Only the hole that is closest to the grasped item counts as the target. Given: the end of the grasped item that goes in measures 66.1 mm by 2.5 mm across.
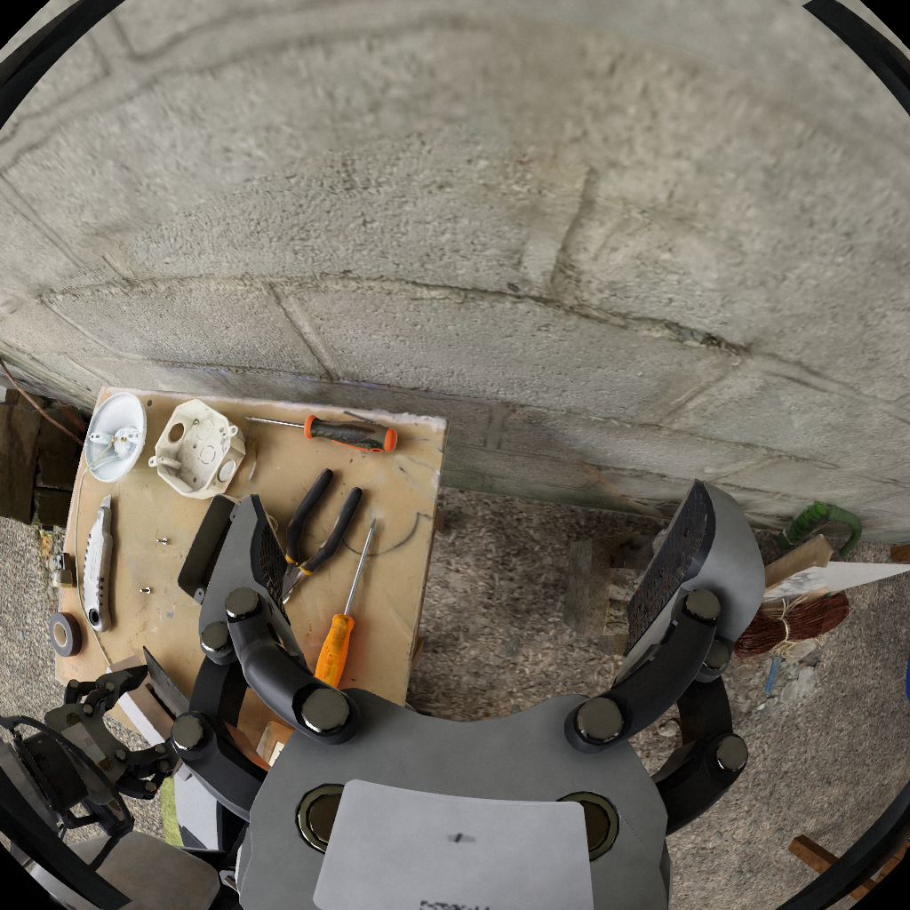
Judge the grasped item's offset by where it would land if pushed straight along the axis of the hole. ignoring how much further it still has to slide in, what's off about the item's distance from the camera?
it's too close
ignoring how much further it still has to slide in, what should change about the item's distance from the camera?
make it farther
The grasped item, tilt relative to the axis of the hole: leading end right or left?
Right
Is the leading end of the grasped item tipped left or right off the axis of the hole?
Right
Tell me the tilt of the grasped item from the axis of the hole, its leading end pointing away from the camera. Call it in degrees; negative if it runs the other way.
19
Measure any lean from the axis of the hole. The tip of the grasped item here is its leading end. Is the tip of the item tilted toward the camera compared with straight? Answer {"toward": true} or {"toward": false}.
{"toward": false}
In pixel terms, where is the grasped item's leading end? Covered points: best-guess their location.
[176, 716]
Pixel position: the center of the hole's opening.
[171, 715]
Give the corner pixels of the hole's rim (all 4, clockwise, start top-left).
[148, 689], [152, 687], [197, 739], [193, 742]
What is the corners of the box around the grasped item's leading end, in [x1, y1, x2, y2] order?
[154, 691, 200, 741]
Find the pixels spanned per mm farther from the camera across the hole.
0.8
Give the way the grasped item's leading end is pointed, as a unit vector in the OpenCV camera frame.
[-0.46, 0.75, 0.47]
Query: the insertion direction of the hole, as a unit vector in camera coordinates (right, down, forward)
[-0.61, 0.78, 0.12]
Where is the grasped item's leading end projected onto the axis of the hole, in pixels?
[173, 711]
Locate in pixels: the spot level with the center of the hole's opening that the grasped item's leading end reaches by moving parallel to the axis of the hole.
[175, 719]
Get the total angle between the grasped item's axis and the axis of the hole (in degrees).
22
